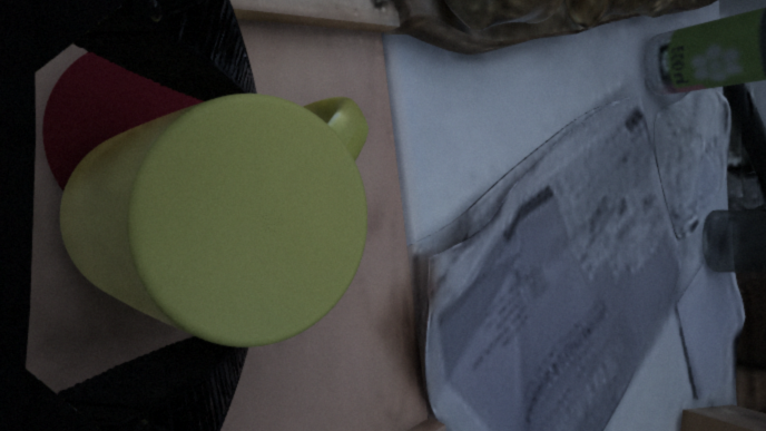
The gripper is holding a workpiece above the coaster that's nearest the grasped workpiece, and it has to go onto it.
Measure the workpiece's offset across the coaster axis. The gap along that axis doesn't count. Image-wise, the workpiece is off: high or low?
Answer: Low

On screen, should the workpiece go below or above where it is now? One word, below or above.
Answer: above

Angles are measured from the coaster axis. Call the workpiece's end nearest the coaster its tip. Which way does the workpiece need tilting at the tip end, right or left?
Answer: Right

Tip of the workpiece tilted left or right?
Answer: Left

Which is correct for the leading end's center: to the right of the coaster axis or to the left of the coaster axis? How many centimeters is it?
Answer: left, 0.3 cm

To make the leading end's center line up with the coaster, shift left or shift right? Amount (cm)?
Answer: right, 0.3 cm

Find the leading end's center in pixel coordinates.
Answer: (166, 216)

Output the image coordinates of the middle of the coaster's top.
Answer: (169, 141)

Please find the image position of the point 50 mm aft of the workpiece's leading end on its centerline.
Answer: (212, 219)

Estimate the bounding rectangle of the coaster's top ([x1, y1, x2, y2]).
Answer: [42, 36, 266, 243]

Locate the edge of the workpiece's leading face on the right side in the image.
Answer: (250, 214)

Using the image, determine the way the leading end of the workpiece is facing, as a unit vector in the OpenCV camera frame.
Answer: [-0.71, -0.02, 0.70]

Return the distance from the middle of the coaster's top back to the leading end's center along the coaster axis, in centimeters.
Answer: 0.4 cm

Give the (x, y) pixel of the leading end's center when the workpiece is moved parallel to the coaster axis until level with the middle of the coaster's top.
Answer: (164, 216)

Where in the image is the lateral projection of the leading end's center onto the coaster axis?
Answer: (172, 141)
